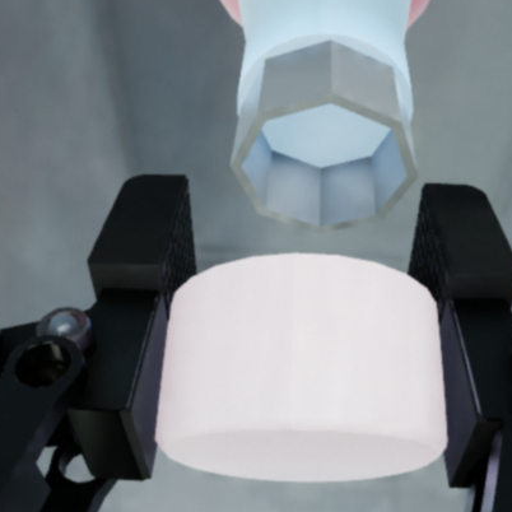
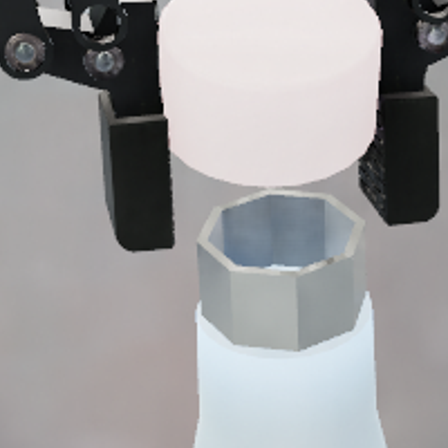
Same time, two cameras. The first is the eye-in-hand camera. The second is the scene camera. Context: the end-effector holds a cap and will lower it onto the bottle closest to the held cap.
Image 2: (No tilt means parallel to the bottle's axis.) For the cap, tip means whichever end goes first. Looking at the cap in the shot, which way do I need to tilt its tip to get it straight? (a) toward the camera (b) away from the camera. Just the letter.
a

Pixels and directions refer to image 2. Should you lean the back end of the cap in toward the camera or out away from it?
away

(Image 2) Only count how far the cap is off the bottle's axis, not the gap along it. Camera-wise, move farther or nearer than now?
Farther

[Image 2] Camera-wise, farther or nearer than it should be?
Nearer

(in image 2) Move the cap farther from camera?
Yes

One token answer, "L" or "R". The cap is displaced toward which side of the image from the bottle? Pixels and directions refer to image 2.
L

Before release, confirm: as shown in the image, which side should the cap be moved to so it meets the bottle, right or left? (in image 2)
Right

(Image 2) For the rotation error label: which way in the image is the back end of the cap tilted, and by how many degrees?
Right, 3°

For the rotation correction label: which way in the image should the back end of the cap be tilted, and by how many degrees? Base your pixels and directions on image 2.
Left, 3°

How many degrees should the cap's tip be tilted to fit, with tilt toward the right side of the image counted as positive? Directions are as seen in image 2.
3°
